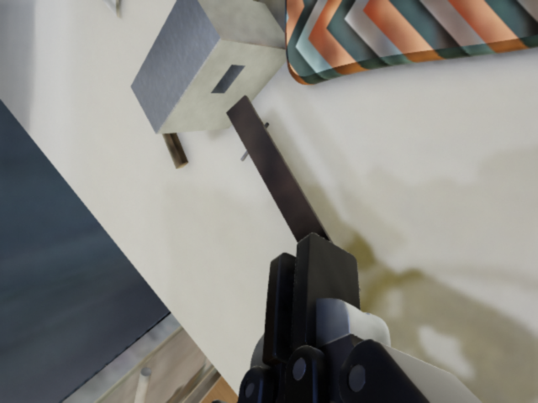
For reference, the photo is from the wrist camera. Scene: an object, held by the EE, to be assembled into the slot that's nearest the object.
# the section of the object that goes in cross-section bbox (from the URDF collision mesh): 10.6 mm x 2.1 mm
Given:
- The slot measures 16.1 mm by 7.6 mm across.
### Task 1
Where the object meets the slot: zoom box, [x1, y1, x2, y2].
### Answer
[130, 20, 300, 190]
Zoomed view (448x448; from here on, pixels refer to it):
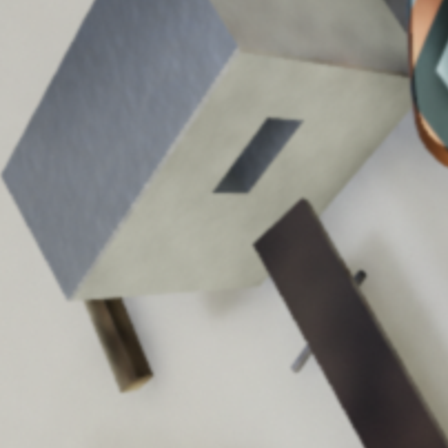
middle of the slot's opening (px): (257, 157)
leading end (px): (279, 221)
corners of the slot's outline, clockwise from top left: (267, 117), (303, 120), (248, 193), (211, 192)
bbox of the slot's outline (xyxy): [211, 117, 303, 193]
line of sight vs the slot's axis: 60.5 deg
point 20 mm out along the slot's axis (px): (321, 263)
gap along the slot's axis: 0.0106 m
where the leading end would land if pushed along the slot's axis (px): (246, 166)
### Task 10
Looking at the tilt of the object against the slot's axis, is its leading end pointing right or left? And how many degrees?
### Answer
right, 0.7 deg
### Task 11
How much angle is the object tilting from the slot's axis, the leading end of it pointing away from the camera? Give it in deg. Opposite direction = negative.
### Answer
1.4
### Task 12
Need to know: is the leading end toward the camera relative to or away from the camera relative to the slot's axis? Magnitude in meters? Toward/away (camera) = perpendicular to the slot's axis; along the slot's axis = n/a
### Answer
away, 0.0005 m
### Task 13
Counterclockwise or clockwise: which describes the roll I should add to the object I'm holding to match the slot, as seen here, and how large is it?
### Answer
Counterclockwise, 18.7°.
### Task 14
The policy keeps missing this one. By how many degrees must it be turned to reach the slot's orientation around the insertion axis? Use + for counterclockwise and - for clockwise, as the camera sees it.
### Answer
18.7°
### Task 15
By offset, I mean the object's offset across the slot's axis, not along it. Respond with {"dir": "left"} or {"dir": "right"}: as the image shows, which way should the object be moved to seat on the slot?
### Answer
{"dir": "right"}
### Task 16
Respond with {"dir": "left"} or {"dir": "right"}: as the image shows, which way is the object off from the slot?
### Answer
{"dir": "left"}
